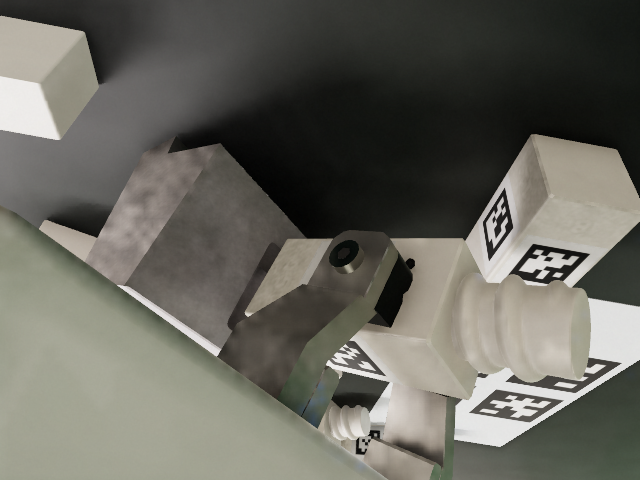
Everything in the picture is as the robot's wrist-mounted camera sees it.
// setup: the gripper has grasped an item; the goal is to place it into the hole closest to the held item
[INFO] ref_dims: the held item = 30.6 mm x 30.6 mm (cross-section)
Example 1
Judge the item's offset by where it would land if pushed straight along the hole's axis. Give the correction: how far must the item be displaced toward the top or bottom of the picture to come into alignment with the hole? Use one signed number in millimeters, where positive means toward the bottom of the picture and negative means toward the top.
+2.7 mm

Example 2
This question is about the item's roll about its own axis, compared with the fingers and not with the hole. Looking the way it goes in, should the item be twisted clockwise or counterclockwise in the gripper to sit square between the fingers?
It should be twisted counterclockwise in the gripper.

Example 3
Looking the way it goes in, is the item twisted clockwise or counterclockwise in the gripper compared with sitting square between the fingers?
It's twisted clockwise in the gripper.

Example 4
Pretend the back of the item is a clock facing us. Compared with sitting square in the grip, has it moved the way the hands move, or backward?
It has moved the way the hands move, 2°.

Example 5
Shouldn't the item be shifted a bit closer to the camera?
No

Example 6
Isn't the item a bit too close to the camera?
Yes

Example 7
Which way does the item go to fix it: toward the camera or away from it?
Away from the camera, 2.1 mm.

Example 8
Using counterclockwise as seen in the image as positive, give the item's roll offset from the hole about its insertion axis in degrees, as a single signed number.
-4
